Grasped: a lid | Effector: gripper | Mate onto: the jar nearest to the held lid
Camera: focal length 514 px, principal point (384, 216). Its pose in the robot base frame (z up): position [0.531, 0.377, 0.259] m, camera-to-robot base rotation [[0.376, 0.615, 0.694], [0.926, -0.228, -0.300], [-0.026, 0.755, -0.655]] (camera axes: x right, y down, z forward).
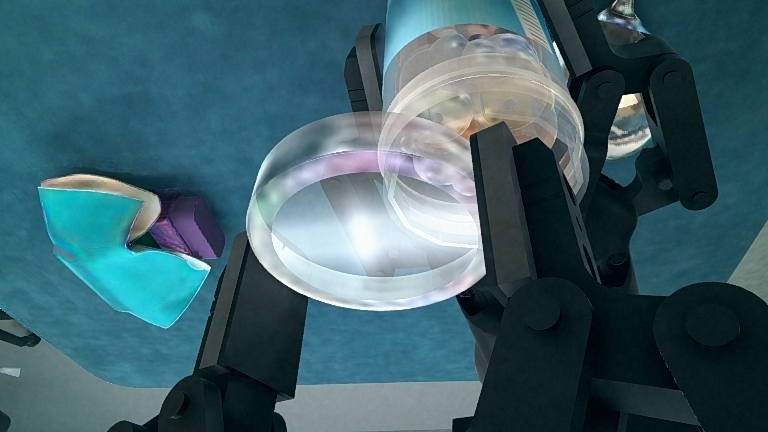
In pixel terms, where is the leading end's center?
(377, 208)
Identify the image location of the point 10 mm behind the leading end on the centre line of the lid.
(375, 242)
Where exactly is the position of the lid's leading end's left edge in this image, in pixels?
(260, 214)
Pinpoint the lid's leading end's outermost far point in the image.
(389, 277)
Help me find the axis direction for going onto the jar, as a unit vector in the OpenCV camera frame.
[0.03, -0.76, 0.65]
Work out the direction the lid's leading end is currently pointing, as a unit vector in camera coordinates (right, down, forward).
[0.03, -0.75, 0.66]
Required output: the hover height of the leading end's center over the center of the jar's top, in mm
12.9
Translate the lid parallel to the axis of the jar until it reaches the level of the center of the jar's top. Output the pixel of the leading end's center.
(379, 169)
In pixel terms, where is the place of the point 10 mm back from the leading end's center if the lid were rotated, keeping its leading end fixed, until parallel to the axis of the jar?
(375, 243)
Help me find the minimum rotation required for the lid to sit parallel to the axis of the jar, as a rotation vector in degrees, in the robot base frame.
[0, 0, 0]
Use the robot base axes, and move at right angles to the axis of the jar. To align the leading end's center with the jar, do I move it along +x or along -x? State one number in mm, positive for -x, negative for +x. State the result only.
-16.1
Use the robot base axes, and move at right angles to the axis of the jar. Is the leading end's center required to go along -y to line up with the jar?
no
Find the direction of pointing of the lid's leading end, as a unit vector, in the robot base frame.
[0.00, 0.00, -1.00]
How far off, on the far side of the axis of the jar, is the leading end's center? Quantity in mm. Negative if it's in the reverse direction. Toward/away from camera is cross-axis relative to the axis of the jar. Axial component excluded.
-9.3
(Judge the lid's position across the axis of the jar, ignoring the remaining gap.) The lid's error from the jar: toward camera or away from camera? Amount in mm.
Toward camera, 9.3 mm.
